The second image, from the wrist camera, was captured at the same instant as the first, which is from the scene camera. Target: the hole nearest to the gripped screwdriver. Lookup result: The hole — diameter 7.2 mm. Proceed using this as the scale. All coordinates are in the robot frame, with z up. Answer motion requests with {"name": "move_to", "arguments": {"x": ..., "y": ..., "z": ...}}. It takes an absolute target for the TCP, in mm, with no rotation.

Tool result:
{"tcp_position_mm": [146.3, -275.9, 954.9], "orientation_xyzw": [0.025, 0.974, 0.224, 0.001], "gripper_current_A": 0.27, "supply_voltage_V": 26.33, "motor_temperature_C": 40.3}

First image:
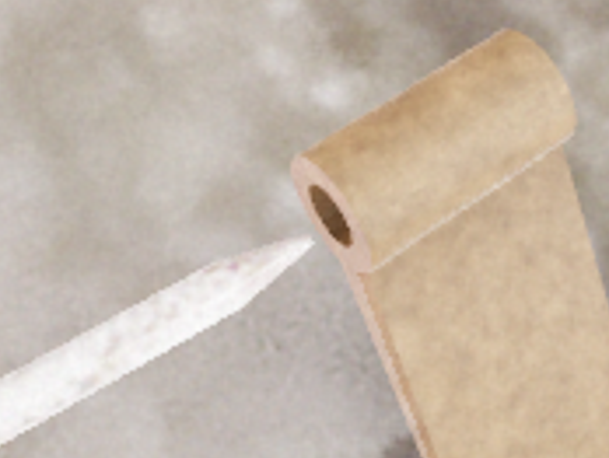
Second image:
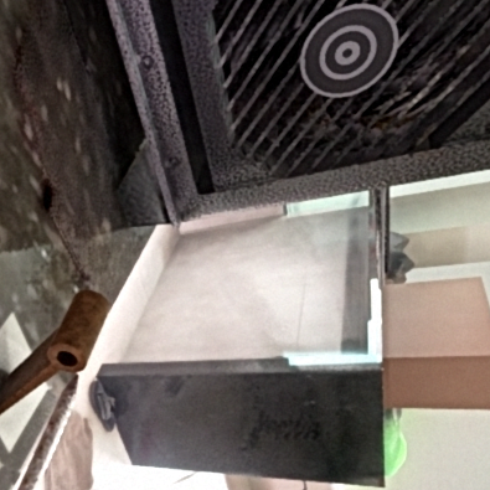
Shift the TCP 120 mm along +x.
{"name": "move_to", "arguments": {"x": 266.3, "y": -275.9, "z": 954.9}}
